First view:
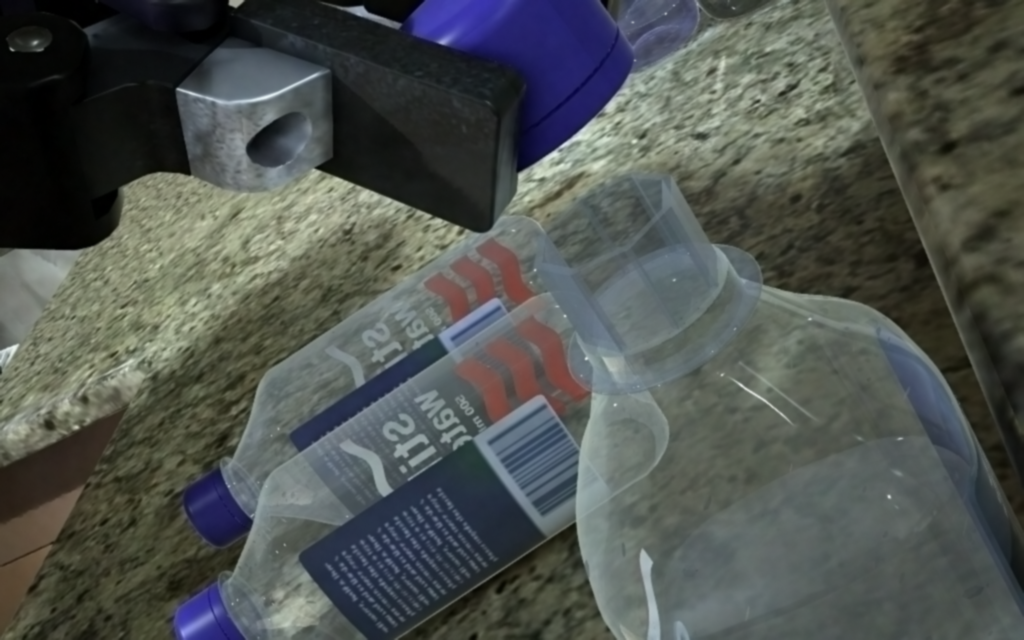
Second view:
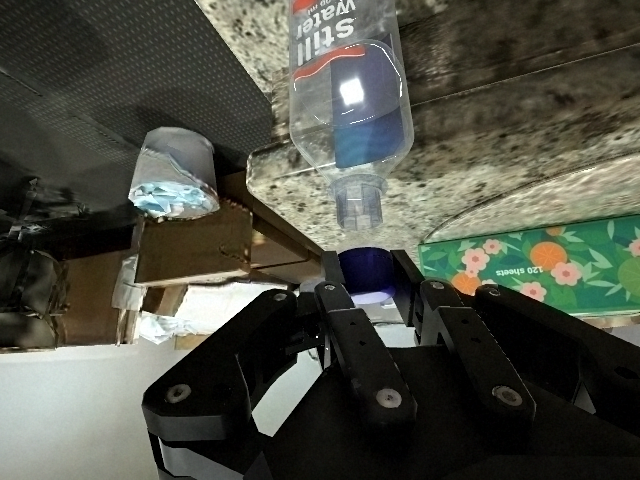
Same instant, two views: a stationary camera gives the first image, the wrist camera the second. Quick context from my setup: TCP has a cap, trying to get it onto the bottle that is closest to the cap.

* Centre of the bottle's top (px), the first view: (601,221)
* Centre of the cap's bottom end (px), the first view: (547,114)
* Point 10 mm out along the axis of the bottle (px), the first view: (567,167)
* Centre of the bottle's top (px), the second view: (360,222)
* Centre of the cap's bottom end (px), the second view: (362,258)
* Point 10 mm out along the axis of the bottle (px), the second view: (361,241)
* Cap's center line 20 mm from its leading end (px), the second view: (366,296)
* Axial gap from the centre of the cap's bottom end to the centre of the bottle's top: 19 mm
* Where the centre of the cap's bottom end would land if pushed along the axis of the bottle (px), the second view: (360,224)
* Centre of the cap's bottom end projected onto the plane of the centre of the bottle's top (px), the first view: (612,218)
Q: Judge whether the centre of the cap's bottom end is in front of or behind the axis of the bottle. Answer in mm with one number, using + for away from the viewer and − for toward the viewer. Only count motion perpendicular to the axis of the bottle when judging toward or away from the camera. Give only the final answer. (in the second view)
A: 2
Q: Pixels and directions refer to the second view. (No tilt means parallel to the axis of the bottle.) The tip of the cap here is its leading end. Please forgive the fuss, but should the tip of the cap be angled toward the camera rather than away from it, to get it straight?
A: Yes
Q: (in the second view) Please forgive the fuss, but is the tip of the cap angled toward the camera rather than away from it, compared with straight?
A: No
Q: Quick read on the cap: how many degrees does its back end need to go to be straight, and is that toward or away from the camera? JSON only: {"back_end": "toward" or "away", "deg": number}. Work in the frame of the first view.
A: {"back_end": "toward", "deg": 3}
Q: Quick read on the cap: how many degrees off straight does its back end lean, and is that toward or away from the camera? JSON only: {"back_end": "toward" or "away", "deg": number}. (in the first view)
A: {"back_end": "away", "deg": 3}
